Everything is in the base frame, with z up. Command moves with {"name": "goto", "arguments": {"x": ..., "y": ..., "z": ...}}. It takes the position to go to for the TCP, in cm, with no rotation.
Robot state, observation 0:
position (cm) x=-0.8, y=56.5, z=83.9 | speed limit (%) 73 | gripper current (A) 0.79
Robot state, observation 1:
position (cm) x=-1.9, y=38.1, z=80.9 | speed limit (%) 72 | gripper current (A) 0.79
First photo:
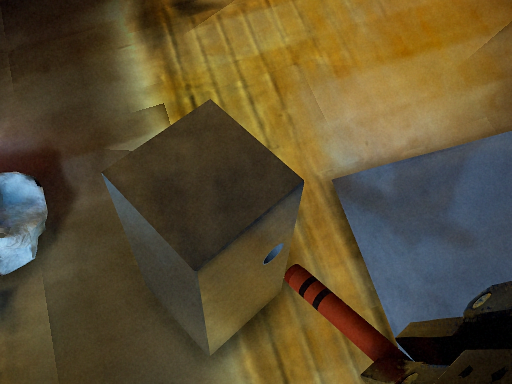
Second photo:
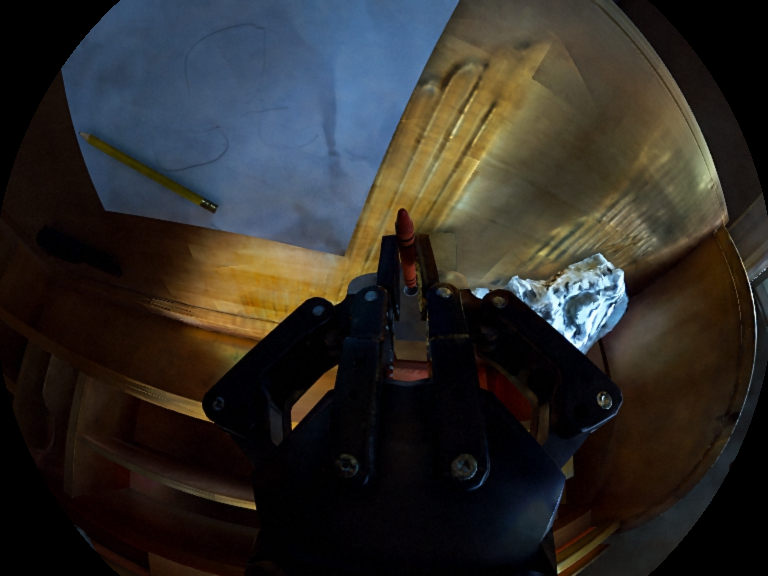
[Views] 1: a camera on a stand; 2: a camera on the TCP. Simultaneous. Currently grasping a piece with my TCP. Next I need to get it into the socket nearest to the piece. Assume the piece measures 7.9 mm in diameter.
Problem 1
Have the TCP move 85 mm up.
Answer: {"name": "goto", "arguments": {"x": -1.9, "y": 38.1, "z": 89.4}}
